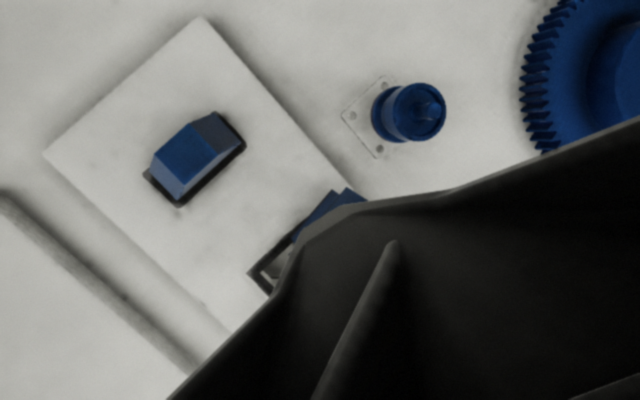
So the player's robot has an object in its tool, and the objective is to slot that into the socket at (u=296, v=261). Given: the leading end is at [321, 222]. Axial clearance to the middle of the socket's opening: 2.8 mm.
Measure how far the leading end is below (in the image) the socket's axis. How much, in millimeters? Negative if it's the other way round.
-11
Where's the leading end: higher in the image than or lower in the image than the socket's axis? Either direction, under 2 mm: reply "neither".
higher
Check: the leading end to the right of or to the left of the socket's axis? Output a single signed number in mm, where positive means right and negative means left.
6
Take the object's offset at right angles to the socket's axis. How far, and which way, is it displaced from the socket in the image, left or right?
6 mm right
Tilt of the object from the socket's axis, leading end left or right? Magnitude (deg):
left, 3.8°
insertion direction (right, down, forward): [-0.21, -0.14, 0.97]
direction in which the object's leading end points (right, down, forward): [-0.27, -0.23, 0.93]
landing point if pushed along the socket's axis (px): [319, 220]
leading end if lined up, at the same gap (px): [298, 264]
